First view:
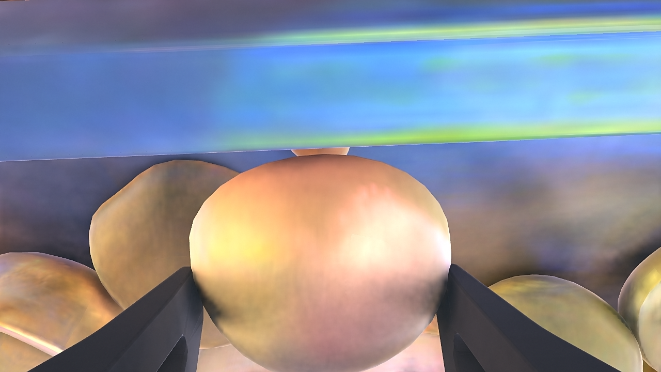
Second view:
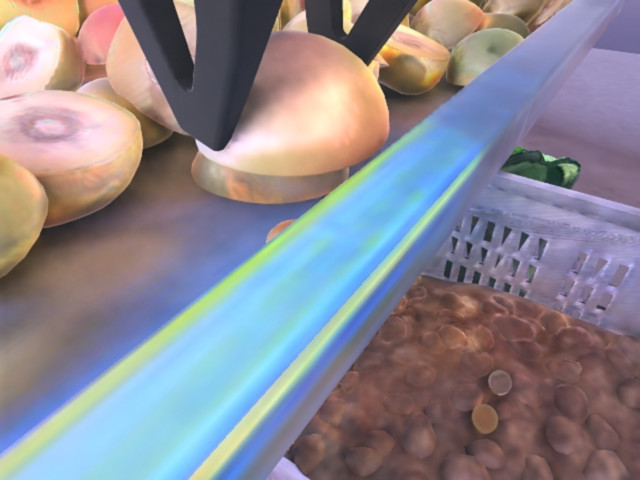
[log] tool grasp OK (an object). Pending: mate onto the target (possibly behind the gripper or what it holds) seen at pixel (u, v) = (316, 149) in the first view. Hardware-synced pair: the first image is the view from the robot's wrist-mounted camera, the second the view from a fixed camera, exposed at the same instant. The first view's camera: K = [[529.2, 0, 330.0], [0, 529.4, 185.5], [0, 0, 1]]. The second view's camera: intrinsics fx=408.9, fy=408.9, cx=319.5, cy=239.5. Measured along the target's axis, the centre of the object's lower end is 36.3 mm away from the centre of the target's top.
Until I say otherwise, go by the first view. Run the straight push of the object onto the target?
Yes. It's lined up and straight, so push it straight on.
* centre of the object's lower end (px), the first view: [322, 250]
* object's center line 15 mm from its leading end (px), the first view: [323, 310]
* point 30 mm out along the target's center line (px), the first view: [320, 233]
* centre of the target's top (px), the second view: [297, 225]
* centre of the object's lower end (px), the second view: [293, 129]
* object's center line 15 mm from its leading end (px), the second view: [289, 77]
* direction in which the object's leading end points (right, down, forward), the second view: [0.02, 0.78, 0.63]
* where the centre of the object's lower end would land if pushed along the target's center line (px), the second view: [300, 227]
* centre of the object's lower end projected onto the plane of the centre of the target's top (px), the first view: [317, 145]
